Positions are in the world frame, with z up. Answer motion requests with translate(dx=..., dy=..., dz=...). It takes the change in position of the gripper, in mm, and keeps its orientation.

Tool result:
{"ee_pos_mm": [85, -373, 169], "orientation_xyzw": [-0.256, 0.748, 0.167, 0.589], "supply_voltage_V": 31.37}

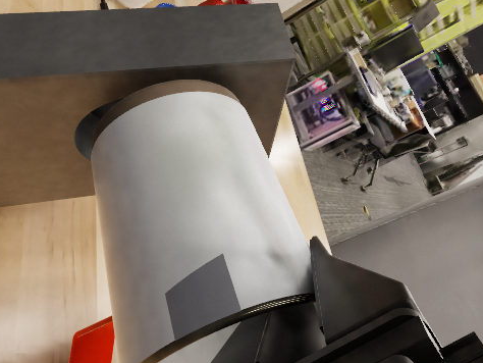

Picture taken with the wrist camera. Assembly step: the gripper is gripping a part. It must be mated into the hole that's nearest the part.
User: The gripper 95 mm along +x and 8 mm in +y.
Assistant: translate(dx=95, dy=8, dz=0)
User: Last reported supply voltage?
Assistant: 31.37 V
